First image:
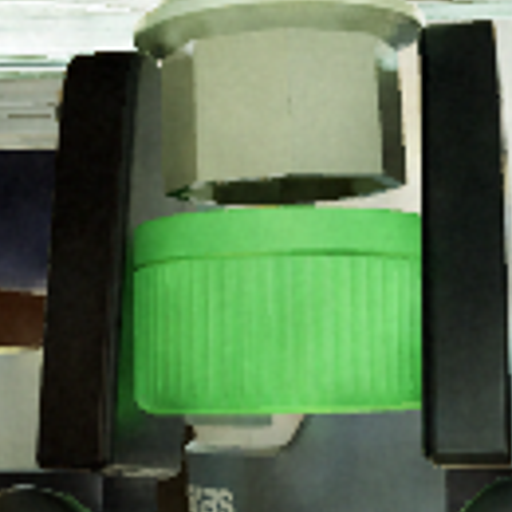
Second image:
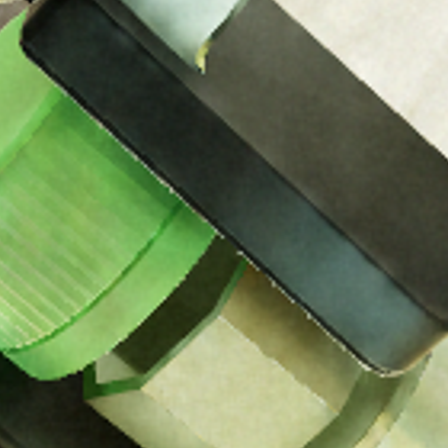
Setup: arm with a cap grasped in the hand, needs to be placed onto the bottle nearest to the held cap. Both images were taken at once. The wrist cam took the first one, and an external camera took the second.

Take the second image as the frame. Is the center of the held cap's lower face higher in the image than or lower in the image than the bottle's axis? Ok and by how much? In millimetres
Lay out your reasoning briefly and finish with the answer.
Leading end at (142, 239), bottle at (173, 286)
Gap along the axis ≈ 3.6 mm
Pushed straight on, it lands at (178, 268)
Its miss has a component of 17.2 px up in the image
Scale that way ≈ 13.51 px/mm
Offset = 17.2 / 13.51 = 1.3 mm
Answer: Higher, 1.3 mm
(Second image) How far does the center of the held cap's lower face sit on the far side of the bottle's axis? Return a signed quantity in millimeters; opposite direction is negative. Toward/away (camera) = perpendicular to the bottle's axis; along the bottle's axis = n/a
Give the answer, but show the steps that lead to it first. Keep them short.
The second image: leading end at (142, 239), bottle at (173, 286)
The first image: leading end at (288, 229), bottle at (286, 191)
Let g be the gap along the axis, d the offset away from the second image's camera, and s the offset downward in the second image
s ≈ -1.3 mm
In the second image it looks 4.0 mm out along the axis: 0.93 g + 0.36 d = 4.0
In the first image it looks 0.0 mm across the axis (right is positive): -0.64 d - 0.77 s = 0.0
Solving: g = 3.7 mm, d = 1.6 mm
Answer: 1.6
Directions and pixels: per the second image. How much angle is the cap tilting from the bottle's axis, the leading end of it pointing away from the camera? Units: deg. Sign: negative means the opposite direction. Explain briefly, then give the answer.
If it were straight, the cap would be seen about 69° from end-on
It's seen about 72° from end-on
Its back end leans 72 - 69 = 3° farther from the camera, so its leading end points closer to the camera
Answer: -3
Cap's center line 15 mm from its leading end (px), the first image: (292, 404)
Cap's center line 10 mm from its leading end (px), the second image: (42, 157)
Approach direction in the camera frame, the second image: [0.76, 0.59, 0.27]
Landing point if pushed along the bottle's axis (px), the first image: (286, 188)
